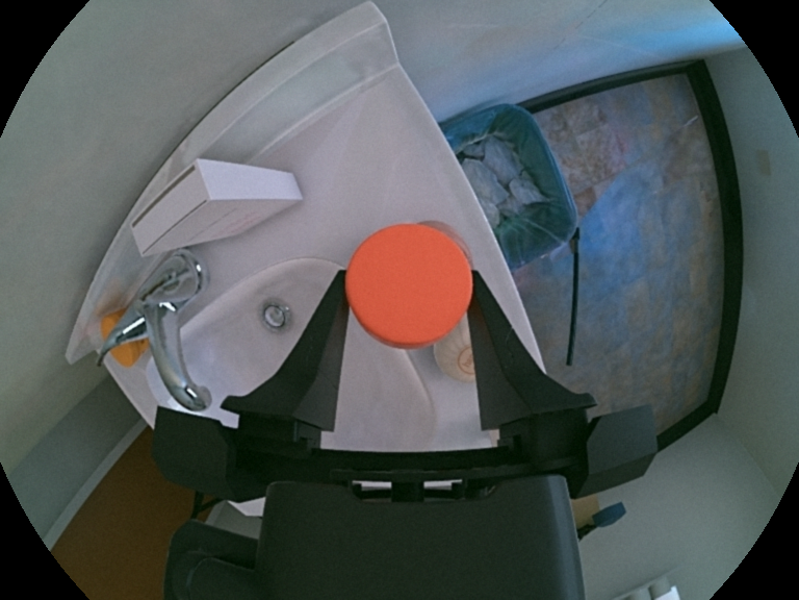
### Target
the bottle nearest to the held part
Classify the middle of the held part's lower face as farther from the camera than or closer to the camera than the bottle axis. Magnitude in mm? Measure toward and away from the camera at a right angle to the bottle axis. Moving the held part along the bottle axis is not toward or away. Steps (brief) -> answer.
Leading end at (408, 291), bottle at (432, 277)
Gap along the axis ≈ 28.0 mm
Pushed straight on, it lands at (411, 274)
Its miss has a component of 2.0 px closer to the camera
Scale that way ≈ 1.68 px/mm
Offset = 2.0 / 1.68 = 1.2 mm
Final answer: 1.2 mm closer
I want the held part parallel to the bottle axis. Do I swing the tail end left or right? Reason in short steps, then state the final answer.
Leading end at (408, 291)
10 mm back along its center line: (408, 284)
If it were straight, that would be at (406, 299)
The difference has a component of 1.2 px right
At about 2.23 px/mm, that's 1.2 / 2.23 = 0.5 mm
Its tail end leans asin(0.5 / 10) = 3° that way, so its leading end points left
Final answer: Left
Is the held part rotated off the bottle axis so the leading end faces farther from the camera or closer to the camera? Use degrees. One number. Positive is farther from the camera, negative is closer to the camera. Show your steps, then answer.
Leading end at (408, 291)
10 mm back along its center line: (408, 284)
If it were straight, that would be at (406, 299)
The difference has a component of 12.8 px closer to the camera
At about 2.09 px/mm, that's 12.8 / 2.09 = 6.1 mm
Its tail end leans asin(6.1 / 10) = 38° that way, so its leading end points farther from the camera
Final answer: 38
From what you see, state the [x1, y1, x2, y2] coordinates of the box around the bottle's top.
[390, 235, 474, 315]
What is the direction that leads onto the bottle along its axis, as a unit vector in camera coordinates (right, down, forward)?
[0.08, -0.38, 0.92]
